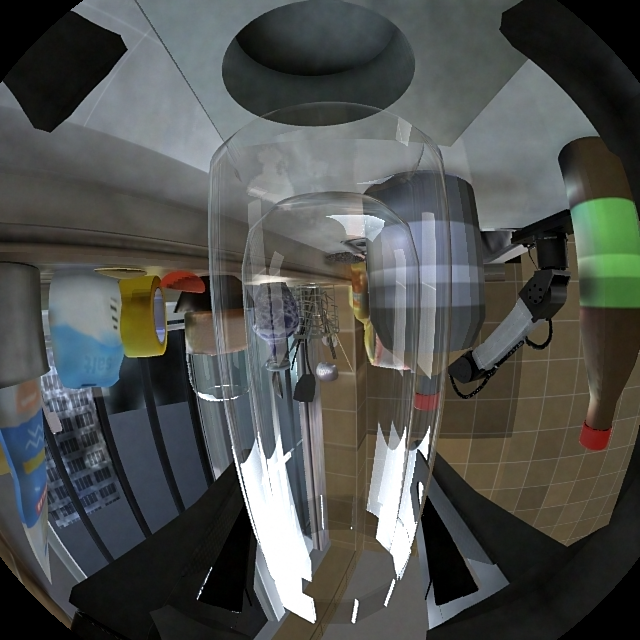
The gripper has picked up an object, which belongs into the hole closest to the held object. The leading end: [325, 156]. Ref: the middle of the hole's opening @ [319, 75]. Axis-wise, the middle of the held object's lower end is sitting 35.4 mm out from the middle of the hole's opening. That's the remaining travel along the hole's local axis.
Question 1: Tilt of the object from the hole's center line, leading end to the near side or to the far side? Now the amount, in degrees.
Near side, 5 degrees
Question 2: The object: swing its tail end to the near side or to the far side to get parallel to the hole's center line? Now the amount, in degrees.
Near side, 5 degrees
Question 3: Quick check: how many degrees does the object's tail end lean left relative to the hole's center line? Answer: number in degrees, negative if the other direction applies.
1
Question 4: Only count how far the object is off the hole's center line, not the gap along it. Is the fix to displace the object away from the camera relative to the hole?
Yes
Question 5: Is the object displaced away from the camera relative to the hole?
No
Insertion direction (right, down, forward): [-0.05, -1.00, -0.07]
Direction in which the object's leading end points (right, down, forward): [-0.04, -0.99, -0.16]
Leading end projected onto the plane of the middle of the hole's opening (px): [319, 70]
